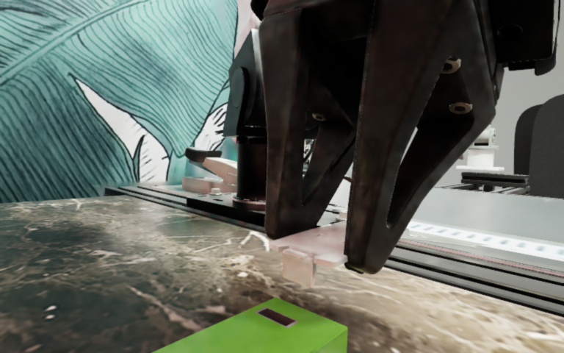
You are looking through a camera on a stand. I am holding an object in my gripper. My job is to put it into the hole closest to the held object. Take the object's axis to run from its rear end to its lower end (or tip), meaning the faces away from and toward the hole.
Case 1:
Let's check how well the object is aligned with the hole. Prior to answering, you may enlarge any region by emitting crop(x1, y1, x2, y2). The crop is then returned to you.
crop(220, 193, 380, 353)
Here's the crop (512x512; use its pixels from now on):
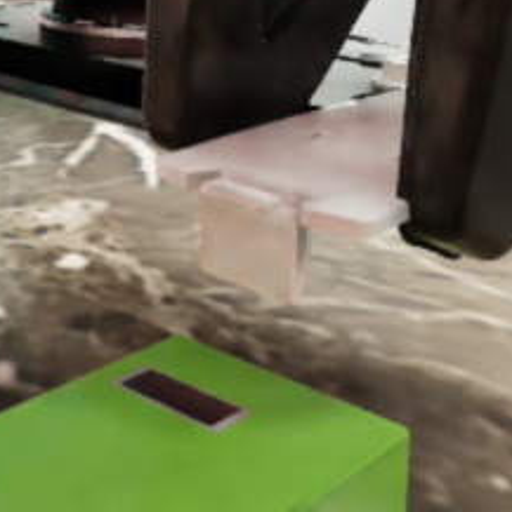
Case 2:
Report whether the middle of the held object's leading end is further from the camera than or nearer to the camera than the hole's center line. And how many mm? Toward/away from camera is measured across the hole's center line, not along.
nearer, 0.5 mm
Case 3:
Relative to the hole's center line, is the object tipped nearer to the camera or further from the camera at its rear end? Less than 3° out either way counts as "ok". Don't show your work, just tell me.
ok
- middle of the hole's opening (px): (179, 396)
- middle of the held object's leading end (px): (249, 286)
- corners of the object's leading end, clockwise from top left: (199, 273), (212, 267), (302, 301), (289, 307)
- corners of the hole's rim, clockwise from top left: (119, 383), (151, 368), (241, 409), (210, 427)
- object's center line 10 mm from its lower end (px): (255, 181)
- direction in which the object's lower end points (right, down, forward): [-0.05, 0.99, 0.09]
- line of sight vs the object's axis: 67.5°
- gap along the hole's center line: 11.0 mm
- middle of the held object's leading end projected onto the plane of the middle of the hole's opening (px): (244, 402)
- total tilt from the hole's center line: 1.5°
